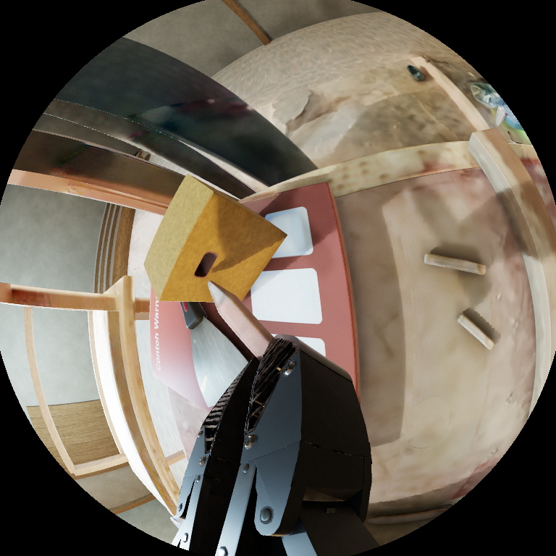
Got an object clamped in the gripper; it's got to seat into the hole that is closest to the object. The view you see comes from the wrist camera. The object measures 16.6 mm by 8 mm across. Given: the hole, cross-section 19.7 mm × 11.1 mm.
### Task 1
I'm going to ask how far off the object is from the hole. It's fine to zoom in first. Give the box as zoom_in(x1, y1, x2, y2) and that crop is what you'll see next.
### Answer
zoom_in(170, 220, 300, 350)
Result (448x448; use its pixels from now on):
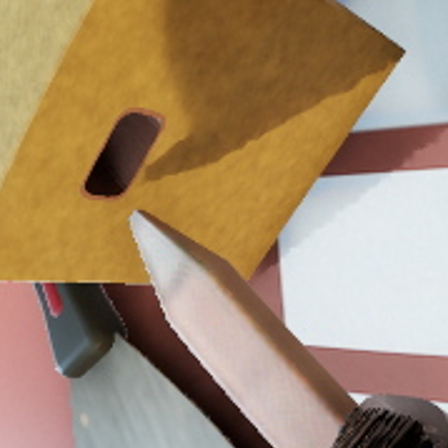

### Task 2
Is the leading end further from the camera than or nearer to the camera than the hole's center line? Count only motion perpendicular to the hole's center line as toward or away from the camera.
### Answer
Further

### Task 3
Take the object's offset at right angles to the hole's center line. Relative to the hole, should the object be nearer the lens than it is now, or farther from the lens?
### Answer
Nearer

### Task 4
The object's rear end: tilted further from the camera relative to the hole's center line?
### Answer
Yes

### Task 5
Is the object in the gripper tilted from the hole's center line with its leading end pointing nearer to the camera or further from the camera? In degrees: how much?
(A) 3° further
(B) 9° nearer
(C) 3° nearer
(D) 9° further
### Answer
B

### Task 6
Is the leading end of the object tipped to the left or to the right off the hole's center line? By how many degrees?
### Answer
1° left

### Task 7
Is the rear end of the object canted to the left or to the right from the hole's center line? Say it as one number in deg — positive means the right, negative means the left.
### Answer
1
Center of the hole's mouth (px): [122, 156]
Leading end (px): [134, 213]
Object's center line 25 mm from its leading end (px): [208, 304]
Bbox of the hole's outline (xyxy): [85, 112, 161, 197]
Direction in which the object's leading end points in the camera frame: [-0.68, -0.67, 0.29]
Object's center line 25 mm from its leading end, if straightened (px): [200, 299]
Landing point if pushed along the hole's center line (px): [119, 193]
